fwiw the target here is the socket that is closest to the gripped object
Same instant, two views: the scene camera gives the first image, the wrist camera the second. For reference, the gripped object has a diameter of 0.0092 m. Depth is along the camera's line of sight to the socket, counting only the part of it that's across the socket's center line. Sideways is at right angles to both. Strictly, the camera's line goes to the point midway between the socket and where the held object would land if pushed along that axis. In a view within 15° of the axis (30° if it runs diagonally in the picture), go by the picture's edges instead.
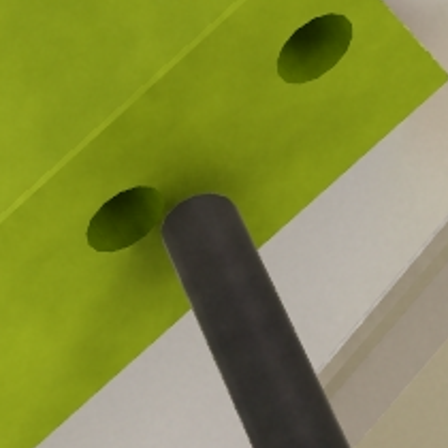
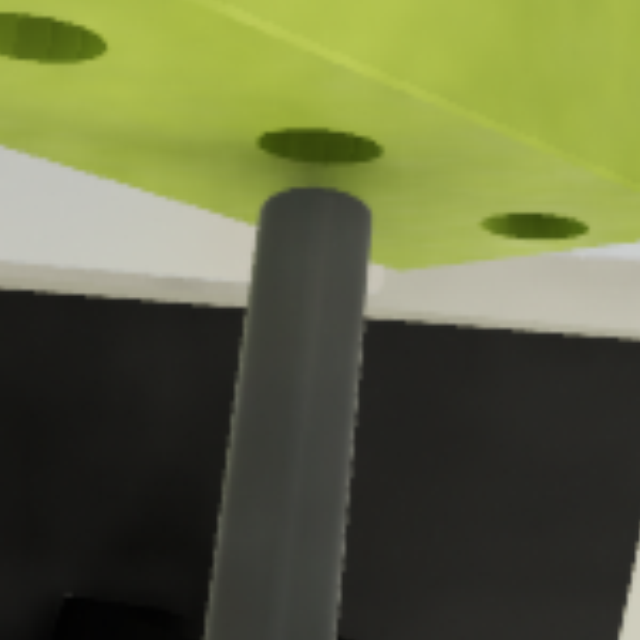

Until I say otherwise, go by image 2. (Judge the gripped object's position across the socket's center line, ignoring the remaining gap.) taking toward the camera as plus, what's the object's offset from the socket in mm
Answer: -7.7 mm

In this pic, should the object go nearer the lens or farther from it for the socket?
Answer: Nearer

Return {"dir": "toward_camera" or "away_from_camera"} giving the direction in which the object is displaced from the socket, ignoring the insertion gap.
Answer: {"dir": "away_from_camera"}

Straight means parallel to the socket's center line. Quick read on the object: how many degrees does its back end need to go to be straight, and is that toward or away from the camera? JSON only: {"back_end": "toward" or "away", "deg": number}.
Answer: {"back_end": "away", "deg": 12}
